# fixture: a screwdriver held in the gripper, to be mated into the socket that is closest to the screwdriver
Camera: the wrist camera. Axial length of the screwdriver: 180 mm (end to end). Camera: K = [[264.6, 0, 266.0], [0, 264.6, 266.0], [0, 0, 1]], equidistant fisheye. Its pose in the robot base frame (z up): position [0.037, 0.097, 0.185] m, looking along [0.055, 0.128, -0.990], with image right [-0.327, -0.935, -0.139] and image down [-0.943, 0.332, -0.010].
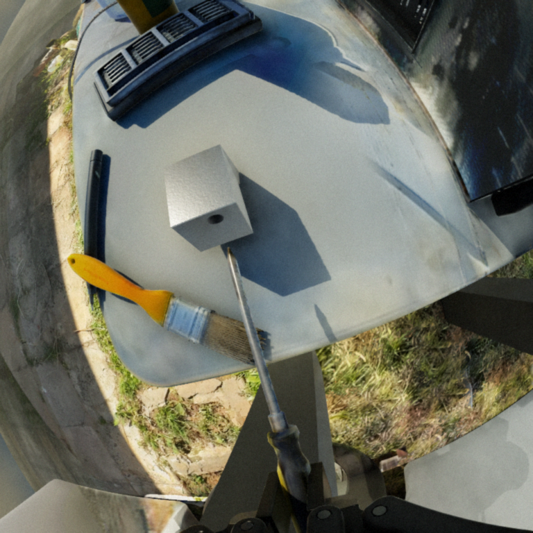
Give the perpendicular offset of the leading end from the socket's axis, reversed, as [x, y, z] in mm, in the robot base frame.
[0.9, 2.2, 3.5]
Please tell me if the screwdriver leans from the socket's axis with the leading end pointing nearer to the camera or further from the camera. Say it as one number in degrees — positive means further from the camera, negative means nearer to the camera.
-1
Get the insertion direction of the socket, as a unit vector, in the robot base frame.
[0.97, 0.00, -0.25]
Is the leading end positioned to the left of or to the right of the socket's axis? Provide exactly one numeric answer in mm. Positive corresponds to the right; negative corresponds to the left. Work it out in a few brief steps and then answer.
Leading end at [228, 247], socket at [215, 219]
Gap along the axis ≈ 16.3 mm
Pushed straight in, it lands at [221, 220]
Its miss has a component of 5.8 px to the right
Scale that way ≈ 1.88 px/mm
Offset = 5.8 / 1.88 = 3.1 mm
=> 3.1
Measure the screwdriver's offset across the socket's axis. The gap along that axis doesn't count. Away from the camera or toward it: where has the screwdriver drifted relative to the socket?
Away from it
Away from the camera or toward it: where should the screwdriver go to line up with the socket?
Toward it
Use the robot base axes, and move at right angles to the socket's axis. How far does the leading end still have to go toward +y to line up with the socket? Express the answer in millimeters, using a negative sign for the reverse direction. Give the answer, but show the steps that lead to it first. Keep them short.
Move to the right ≈ -3.1 mm, along [-0.07, -0.96, -0.26]
Move further from the camera ≈ -2.9 mm, along [-0.24, 0.27, -0.93]
y: -3.1 × -0.96 + -2.9 × 0.27 = 2.2 mm
=> 2.2
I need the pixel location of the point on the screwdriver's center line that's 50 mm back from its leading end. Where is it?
[254, 344]
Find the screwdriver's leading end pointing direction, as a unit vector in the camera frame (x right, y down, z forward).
[-0.27, -0.92, 0.30]
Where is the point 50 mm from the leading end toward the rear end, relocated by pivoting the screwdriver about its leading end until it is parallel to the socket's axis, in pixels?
[255, 344]
